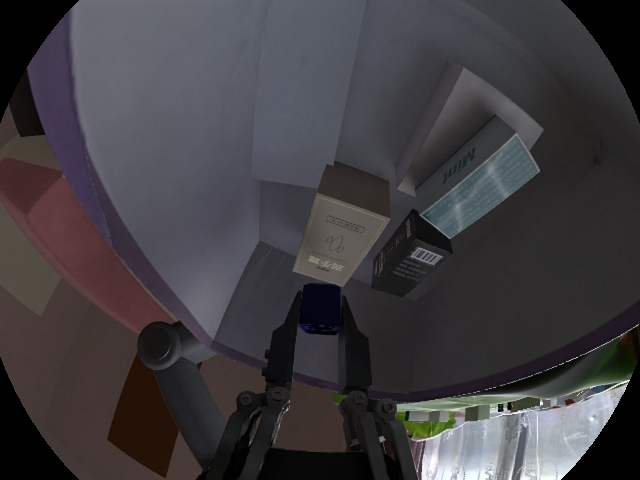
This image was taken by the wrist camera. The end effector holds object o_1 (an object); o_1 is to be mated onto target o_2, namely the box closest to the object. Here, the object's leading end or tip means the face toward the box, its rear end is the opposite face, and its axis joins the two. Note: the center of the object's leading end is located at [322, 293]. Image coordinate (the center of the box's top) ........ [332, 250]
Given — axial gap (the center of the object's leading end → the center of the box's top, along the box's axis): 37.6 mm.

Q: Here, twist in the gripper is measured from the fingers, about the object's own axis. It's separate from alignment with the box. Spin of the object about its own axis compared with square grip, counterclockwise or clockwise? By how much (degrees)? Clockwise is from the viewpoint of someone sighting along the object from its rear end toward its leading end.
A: counterclockwise, 7 degrees
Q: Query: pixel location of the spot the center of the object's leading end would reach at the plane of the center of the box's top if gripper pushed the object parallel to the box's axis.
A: [332, 250]
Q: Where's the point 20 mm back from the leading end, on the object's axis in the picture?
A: [320, 323]
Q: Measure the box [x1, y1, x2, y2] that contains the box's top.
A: [291, 193, 391, 287]
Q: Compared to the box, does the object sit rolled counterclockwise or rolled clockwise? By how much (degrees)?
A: counterclockwise, 15 degrees
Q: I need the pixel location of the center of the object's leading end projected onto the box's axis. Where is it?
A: [323, 293]
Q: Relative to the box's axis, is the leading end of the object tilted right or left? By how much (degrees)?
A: left, 8 degrees
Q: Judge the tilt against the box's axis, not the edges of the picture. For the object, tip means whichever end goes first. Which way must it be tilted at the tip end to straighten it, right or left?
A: right
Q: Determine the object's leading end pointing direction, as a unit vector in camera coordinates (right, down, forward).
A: [0.07, -0.87, 0.49]
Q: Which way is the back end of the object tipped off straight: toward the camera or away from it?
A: The back end is tipped away from the camera.
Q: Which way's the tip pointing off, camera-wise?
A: Toward the camera.
